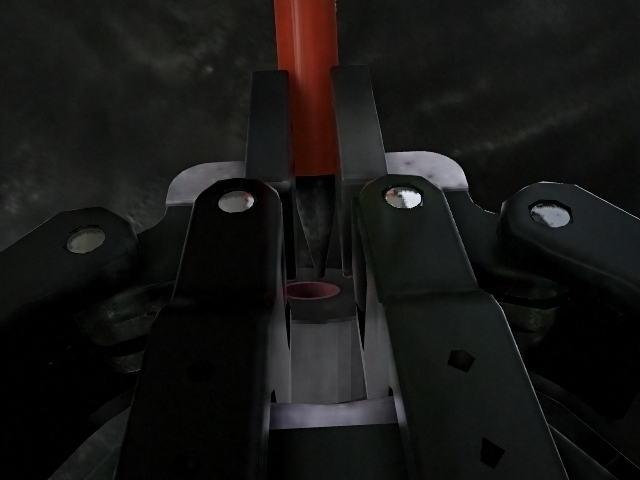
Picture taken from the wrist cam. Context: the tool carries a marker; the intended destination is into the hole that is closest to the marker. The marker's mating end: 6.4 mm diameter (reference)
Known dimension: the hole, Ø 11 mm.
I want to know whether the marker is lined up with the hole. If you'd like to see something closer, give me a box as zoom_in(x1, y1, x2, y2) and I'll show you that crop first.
zoom_in(200, 130, 400, 330)
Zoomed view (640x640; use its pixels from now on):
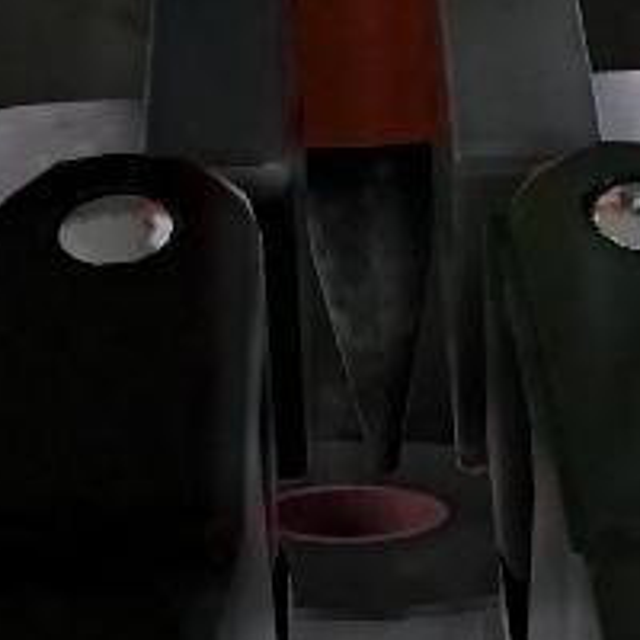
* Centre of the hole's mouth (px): [348, 512]
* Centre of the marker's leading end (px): [386, 473]
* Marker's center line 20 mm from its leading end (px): [369, 173]
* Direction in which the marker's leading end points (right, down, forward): [0.06, 0.98, 0.19]
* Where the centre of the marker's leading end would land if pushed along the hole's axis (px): [387, 502]

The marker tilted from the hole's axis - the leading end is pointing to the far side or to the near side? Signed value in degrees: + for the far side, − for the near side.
-1

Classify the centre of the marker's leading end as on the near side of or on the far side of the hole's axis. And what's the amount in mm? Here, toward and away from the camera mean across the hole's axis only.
2.3 mm to the far side

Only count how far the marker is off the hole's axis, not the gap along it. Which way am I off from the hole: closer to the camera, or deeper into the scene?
Deeper into the scene.

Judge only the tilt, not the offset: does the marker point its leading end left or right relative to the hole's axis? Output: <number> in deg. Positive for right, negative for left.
3

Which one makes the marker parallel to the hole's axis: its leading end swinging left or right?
Left
